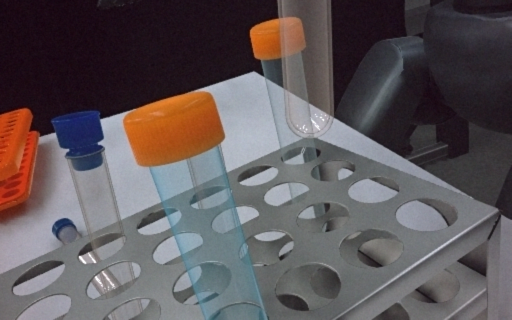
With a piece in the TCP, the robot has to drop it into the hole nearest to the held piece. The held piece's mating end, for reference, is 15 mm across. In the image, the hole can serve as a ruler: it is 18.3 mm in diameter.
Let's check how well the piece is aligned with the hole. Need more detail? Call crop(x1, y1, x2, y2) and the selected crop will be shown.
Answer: crop(160, 10, 460, 310)
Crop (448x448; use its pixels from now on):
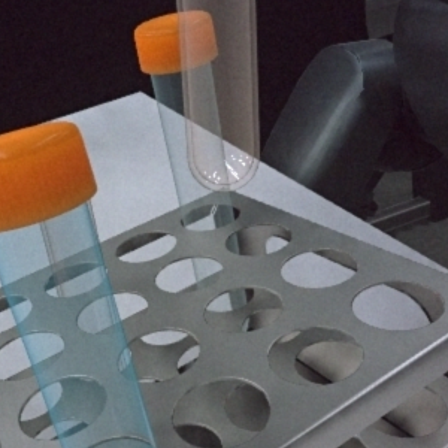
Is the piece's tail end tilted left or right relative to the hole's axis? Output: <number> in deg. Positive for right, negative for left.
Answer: 6
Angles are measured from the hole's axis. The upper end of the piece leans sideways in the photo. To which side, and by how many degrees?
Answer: Right, 6°
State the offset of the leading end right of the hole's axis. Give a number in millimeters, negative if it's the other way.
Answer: 0.4
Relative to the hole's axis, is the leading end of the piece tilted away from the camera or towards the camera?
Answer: Towards
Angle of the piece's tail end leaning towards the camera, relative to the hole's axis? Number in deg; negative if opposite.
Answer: -5
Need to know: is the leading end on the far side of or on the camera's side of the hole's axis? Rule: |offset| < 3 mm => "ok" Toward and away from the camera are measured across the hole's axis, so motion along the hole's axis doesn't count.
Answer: ok
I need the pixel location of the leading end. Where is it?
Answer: [225, 190]
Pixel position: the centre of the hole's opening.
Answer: [243, 308]
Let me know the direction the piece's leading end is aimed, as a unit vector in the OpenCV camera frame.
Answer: [0.09, 0.93, 0.35]
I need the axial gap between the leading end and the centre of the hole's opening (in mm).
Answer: 29.9 mm
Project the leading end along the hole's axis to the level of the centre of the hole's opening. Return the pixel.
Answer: [244, 306]
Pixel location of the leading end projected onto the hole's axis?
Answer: [223, 192]
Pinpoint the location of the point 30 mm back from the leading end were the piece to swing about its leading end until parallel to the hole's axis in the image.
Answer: [201, 49]
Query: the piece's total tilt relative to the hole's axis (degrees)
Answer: 8°
